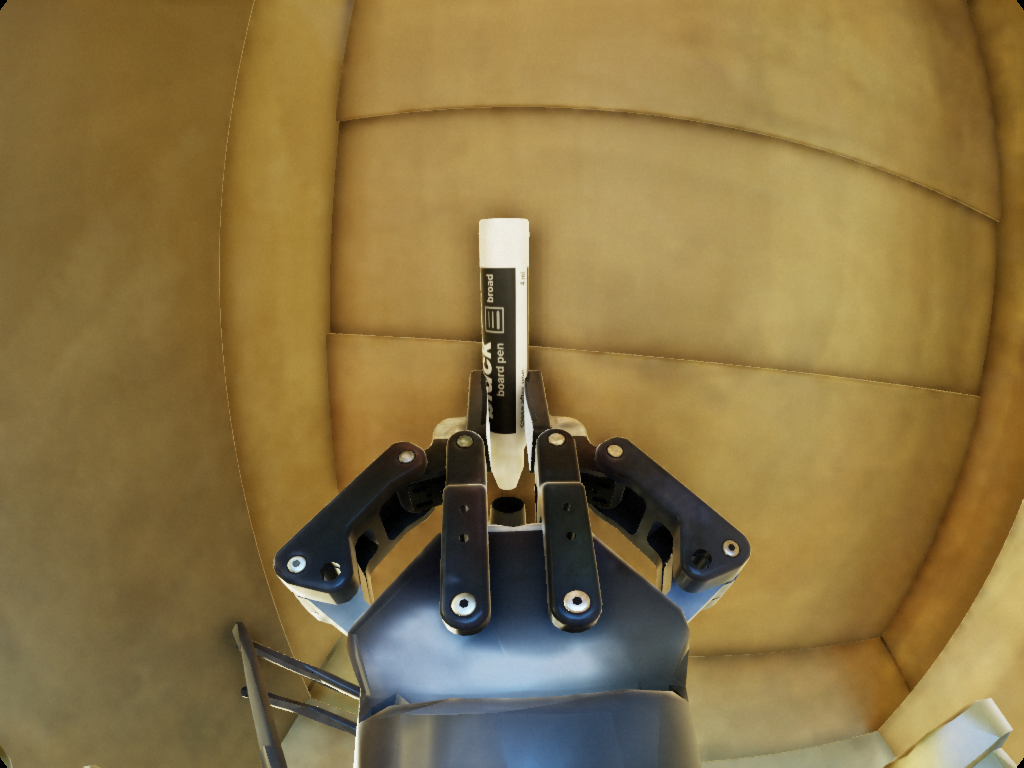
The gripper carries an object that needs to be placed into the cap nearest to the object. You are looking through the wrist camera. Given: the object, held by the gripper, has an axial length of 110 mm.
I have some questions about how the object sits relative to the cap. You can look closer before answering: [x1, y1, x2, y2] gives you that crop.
[390, 370, 550, 530]
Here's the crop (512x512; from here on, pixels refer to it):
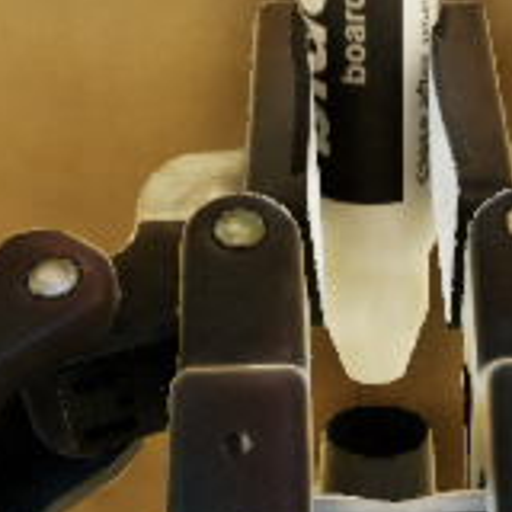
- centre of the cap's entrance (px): (377, 432)
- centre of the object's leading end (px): (375, 368)
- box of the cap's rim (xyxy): [324, 406, 429, 459]
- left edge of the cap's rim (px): (324, 431)
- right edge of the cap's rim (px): (429, 432)
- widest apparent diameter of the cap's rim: 104 px
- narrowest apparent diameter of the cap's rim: 53 px
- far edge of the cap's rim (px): (377, 406)
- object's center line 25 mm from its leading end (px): (372, 202)
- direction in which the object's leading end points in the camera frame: [0.01, 0.95, 0.31]
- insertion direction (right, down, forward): [-0.01, 0.97, 0.26]
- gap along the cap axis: 11.4 mm
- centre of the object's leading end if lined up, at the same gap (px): (377, 361)
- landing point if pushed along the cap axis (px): (374, 439)
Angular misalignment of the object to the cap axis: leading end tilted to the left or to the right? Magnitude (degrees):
right, 1°
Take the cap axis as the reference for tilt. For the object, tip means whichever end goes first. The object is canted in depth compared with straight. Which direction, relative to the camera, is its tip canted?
Away from the camera
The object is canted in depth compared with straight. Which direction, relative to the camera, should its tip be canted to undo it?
Toward the camera
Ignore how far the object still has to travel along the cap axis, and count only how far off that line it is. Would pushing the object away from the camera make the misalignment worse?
No
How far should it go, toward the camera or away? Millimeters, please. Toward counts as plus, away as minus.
-2.0 mm
